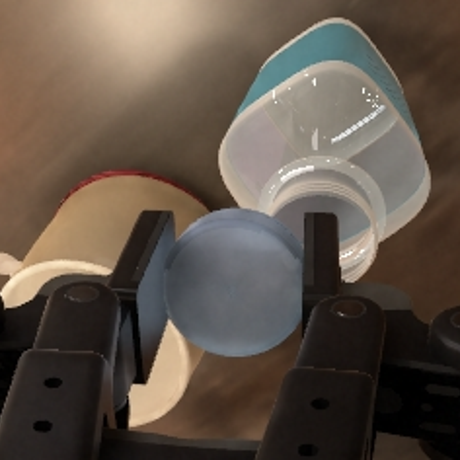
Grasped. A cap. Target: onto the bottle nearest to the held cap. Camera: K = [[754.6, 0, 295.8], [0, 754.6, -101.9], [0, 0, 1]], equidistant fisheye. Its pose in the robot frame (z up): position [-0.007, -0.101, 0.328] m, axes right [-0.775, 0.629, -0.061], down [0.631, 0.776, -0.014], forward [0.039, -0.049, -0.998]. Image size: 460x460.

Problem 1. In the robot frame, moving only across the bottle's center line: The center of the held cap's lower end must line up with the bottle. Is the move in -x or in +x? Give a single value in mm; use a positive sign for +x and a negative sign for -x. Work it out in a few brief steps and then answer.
Move right ≈ 16.4 mm, along [-0.66, 0.75, 0.00]
Move away from the camera ≈ -7.2 mm, along [0.75, 0.66, 0.00]
x: 16.4 × -0.66 + -7.2 × 0.75 = -16.2 mm
Answer: -16.2
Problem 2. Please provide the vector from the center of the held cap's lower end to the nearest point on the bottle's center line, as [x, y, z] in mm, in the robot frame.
[-16.3, 7.6, 0.0]
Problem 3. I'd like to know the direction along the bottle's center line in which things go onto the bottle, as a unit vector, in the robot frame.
[0.00, 0.00, -1.00]
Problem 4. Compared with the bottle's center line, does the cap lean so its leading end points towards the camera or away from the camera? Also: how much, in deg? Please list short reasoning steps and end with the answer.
Leading end at (239, 274)
10 mm back along its center line: (235, 284)
If it were straight, that would be at (232, 295)
The difference has a component of 10.3 px towards the camera
At about 3.97 px/mm, that's 10.3 / 3.97 = 2.6 mm
Its back end leans asin(2.6 / 10) = 15° that way, so its leading end points away from the camera
Answer: away, 15 degrees
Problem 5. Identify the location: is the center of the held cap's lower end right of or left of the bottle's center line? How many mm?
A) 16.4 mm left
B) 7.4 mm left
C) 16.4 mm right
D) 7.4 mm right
A
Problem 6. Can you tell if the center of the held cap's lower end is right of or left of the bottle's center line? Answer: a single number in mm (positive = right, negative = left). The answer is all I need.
-16.4
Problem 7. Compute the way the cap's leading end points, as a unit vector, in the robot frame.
[0.20, 0.16, -0.97]
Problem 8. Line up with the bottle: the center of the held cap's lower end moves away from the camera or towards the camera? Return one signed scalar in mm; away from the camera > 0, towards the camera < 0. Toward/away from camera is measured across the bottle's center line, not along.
-7.2
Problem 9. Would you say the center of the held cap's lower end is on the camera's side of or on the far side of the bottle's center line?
far side
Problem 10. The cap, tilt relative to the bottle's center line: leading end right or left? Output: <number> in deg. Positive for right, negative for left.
-1
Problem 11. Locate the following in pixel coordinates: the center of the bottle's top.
(319, 243)
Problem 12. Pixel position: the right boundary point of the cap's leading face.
(308, 286)
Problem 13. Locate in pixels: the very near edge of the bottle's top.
(329, 191)
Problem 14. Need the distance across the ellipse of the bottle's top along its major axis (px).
117 px
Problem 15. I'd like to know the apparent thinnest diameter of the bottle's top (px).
101 px
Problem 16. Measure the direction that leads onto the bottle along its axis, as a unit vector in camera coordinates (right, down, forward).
[0.06, 0.01, 1.00]
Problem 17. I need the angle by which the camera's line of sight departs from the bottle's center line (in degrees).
25 degrees
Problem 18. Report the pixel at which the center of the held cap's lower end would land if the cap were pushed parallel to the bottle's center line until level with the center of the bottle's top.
(243, 257)
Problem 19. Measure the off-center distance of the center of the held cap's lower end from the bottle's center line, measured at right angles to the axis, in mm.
18.0 mm
